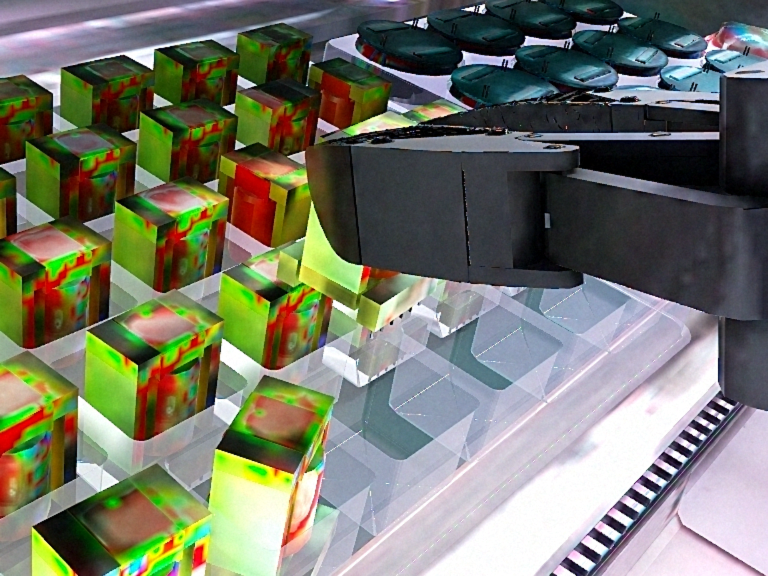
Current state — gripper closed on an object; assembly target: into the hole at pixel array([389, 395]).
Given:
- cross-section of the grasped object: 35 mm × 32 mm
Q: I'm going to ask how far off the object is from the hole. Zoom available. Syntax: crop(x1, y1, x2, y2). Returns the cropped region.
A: crop(60, 100, 520, 560)
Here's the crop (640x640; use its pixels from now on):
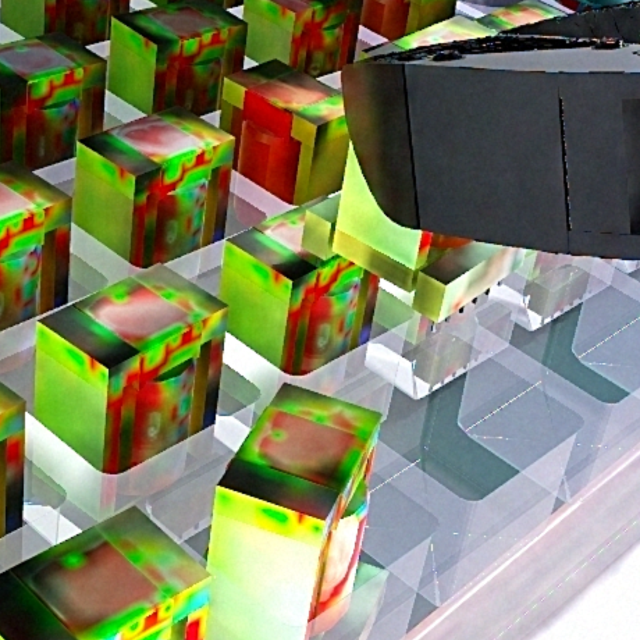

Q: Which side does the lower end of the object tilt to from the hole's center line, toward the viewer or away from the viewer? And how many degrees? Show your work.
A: If it were straight, the object would be seen about 57° from end-on
It's seen about 57° from end-on
Its upper end leans 57 - 57 = 0°
=> 0°

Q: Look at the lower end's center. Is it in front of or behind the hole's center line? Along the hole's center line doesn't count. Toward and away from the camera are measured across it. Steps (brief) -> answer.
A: Lower end at (409, 275), hole at (458, 411)
Gap along the axis ≈ 20.7 mm
Pushed straight in, it lands at (393, 353)
Its miss has a component of 42.4 px away from the viewer
Scale that way ≈ 2.82 px/mm
Offset = 42.4 / 2.82 = 15.0 mm
=> Behind

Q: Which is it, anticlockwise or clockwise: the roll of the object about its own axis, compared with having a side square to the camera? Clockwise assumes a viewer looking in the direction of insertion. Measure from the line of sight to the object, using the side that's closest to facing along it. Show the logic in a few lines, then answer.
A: Across its lower end, its midline runs from (352, 244) to (469, 308)
Square to the camera, that would run from (337, 261) to (481, 290)
So it's rolled about 30° clockwise
=> Clockwise

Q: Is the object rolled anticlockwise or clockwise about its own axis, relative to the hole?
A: Anticlockwise

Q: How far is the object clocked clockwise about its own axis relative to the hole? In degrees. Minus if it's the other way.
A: -5

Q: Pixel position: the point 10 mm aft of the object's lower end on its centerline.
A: (417, 236)

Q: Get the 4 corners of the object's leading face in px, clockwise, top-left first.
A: (314, 266), (387, 224), (502, 285), (433, 333)

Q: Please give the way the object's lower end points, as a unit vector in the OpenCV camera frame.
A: [-0.18, 0.83, 0.53]

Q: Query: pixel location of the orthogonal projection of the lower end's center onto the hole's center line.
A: (477, 332)
